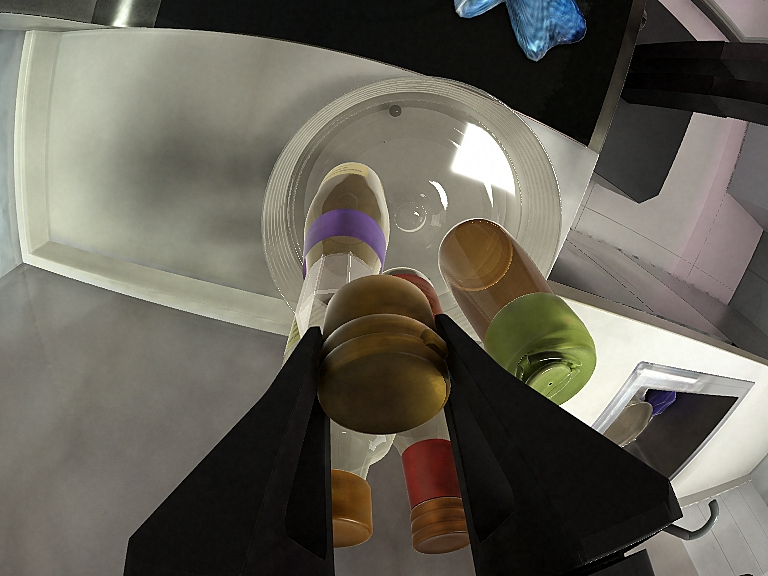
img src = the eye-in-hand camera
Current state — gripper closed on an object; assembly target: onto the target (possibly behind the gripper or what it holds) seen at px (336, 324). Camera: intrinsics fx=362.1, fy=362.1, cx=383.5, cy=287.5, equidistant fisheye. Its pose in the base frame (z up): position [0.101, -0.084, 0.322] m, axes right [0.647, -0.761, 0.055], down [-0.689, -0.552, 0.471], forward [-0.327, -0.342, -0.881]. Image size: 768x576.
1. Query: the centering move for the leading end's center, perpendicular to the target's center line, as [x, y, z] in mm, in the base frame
[-11.8, 8.0, 0.0]

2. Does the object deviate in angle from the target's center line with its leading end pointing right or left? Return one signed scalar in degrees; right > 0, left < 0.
-0.5

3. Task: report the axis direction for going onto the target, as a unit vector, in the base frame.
[0.00, 0.00, -1.00]

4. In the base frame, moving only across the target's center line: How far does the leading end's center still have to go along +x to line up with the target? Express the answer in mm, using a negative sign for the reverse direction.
-12

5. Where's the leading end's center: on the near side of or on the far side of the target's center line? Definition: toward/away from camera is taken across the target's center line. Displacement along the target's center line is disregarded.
Near side

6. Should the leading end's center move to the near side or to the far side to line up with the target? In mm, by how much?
5 mm to the far side

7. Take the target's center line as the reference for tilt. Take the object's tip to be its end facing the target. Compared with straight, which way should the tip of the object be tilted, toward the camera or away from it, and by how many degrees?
Away from the camera, 3.6°

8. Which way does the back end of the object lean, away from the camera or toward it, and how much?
Away from the camera, 3.6 degrees.

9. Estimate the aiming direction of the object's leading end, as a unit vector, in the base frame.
[0.05, 0.04, -1.00]
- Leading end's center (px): (378, 319)
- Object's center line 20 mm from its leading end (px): (381, 362)
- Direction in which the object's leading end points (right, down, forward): [-0.06, -0.53, 0.85]
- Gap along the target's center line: 4 mm
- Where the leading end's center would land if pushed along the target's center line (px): (377, 313)
